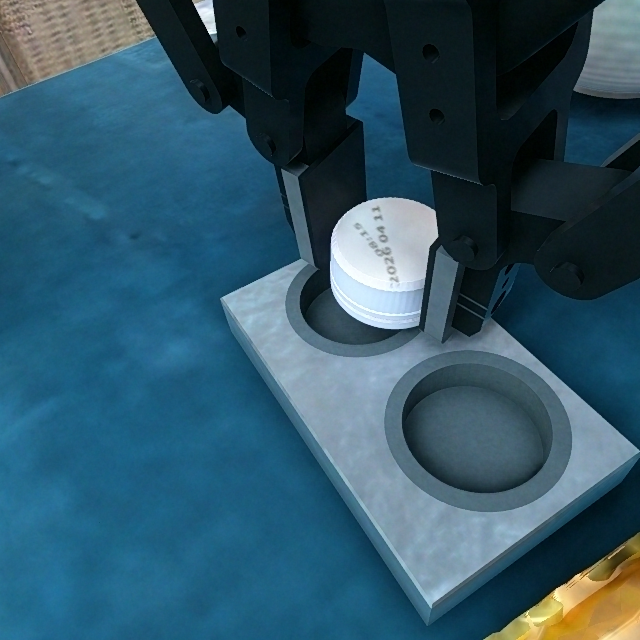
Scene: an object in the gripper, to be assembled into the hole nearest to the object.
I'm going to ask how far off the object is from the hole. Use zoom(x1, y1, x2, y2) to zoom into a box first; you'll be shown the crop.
zoom(220, 80, 560, 420)
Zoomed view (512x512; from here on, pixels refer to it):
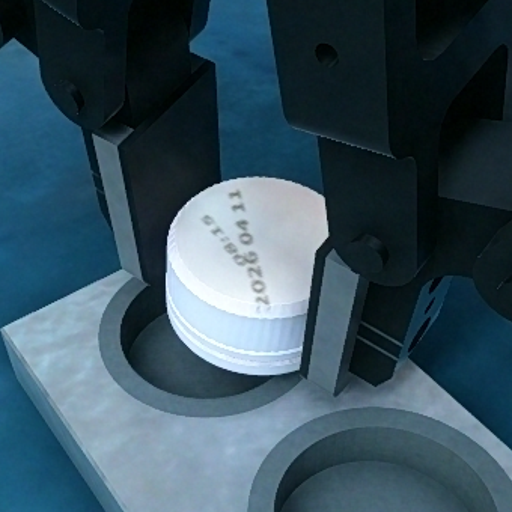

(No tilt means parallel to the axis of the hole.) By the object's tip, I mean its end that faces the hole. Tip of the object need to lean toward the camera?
Yes

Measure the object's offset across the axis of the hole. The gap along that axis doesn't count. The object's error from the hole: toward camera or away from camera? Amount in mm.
Away from camera, 0.8 mm.

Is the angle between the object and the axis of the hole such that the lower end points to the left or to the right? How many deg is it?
Left, 5°

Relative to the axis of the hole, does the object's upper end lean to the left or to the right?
Right

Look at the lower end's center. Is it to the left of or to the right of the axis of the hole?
Right

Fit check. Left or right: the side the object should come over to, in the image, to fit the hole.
Left

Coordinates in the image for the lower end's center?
(256, 302)

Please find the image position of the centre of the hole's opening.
(209, 327)

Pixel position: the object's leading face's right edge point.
(347, 304)

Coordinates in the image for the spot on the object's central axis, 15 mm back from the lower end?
(264, 244)

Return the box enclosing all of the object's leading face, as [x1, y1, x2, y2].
[166, 237, 347, 376]

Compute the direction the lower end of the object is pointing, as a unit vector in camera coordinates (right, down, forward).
[0.01, 0.59, 0.81]

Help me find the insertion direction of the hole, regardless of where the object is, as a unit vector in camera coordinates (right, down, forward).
[0.10, 0.64, 0.76]

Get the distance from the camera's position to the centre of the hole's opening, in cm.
15.9 cm

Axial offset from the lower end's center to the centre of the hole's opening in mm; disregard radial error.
5.3 mm

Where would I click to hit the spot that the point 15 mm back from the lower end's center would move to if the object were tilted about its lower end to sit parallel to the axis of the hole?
(256, 241)

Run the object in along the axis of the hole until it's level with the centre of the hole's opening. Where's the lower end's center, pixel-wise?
(256, 322)

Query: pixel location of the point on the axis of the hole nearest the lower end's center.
(208, 307)
